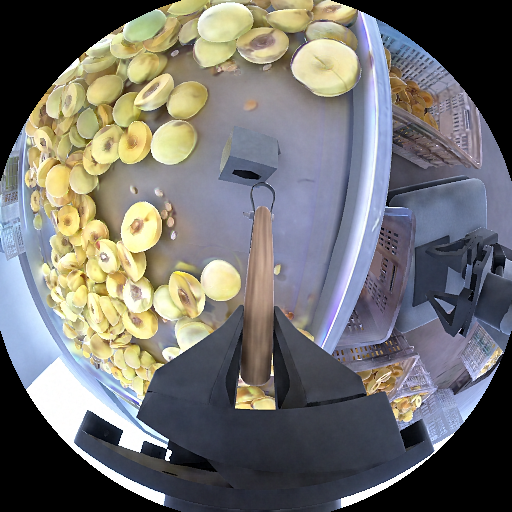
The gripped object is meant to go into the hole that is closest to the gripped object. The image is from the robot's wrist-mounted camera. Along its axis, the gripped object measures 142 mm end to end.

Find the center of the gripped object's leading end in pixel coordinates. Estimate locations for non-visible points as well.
(263, 183)
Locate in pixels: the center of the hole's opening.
(246, 174)
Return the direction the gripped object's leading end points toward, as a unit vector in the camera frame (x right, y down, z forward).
[0.04, -0.96, 0.27]
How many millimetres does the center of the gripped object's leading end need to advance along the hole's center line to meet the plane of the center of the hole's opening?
8 mm
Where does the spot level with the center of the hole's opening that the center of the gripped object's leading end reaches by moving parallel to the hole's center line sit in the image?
(263, 175)
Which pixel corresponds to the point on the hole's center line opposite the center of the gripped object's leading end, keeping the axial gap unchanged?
(246, 183)
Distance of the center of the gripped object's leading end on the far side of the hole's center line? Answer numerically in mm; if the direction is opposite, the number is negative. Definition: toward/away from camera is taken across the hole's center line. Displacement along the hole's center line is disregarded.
0
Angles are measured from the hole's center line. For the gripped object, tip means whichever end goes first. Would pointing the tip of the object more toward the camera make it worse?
No
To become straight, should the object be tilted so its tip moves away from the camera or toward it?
It should be tilted so its tip moves toward the camera.
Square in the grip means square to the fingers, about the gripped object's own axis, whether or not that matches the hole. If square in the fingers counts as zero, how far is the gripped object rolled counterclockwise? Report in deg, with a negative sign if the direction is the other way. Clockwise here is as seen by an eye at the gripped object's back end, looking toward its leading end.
-9
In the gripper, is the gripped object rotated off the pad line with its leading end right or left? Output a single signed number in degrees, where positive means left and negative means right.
-1
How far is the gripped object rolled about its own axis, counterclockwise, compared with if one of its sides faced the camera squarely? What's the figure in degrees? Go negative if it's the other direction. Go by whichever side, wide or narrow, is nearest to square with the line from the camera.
-10
